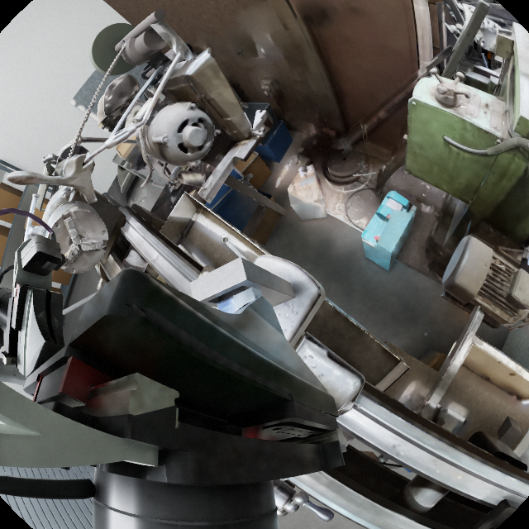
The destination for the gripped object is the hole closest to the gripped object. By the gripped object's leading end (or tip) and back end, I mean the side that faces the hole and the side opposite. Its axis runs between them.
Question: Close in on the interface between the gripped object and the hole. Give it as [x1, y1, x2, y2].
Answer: [170, 220, 280, 330]
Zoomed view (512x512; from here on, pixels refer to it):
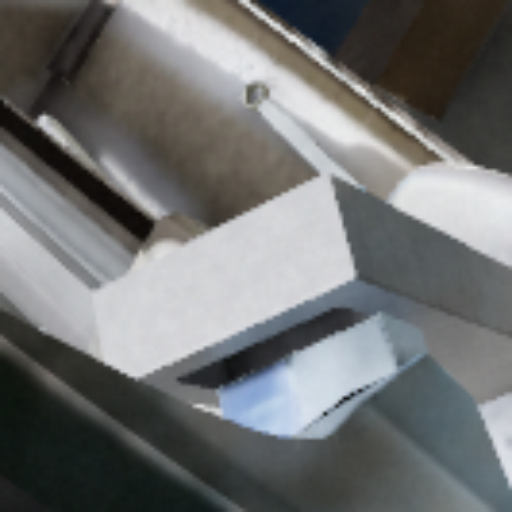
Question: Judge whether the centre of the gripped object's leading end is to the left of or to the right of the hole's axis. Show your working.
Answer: Leading end at x=318, y=359, hole at x=280, y=352
Gap along the axis ≈ 2.8 mm
Pushed straight in, it lands at x=314, y=341
Its miss has a component of 34.9 px to the right
Scale that way ≈ 6.82 px/mm
Offset = 34.9 / 6.82 = 5.1 mm
Answer: right
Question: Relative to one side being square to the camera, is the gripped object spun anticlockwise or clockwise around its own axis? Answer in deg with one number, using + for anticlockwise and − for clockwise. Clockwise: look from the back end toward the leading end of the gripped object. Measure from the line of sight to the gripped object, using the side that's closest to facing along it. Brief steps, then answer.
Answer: Across its leading end, its midline runs from x=240, y=394 to x=402, y=320
Square to the camera, that would run from x=223, y=384 to x=413, y=333
So it's rolled about 27° anticlockwise
Answer: +27
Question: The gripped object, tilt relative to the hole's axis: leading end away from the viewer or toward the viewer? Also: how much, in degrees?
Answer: away, 2°
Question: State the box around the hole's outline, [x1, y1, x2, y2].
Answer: [171, 305, 391, 392]
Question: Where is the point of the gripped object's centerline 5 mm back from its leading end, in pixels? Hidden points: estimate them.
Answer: x=327, y=390
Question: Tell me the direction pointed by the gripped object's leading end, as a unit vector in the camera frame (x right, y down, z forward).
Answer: [-0.28, -0.86, 0.41]
